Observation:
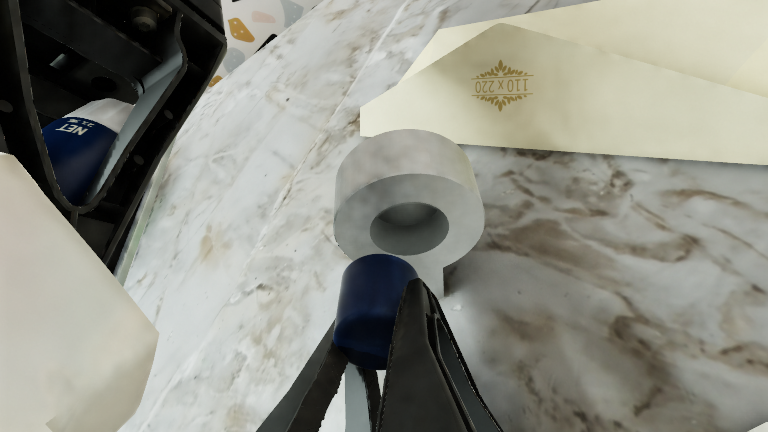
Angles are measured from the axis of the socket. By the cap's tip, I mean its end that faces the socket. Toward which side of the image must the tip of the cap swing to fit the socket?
Left

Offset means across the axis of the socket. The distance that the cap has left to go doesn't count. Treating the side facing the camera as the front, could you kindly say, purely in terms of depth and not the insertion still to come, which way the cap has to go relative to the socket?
Toward the front

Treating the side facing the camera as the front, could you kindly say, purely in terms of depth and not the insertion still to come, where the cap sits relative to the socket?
Behind it

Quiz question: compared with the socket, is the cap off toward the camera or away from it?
Away from it

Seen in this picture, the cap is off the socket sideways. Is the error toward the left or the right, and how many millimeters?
Toward the left, 11 mm

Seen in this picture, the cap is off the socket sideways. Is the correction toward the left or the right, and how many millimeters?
Toward the right, 11 mm

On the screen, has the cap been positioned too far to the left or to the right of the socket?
It has been positioned too far to the left.

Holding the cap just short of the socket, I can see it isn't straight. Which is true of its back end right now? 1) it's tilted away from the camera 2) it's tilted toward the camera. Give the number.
2

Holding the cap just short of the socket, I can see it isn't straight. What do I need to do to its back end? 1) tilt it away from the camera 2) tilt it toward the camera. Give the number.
1

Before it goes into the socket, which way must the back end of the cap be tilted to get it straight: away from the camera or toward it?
The back end must be tilted 11° away from the camera.
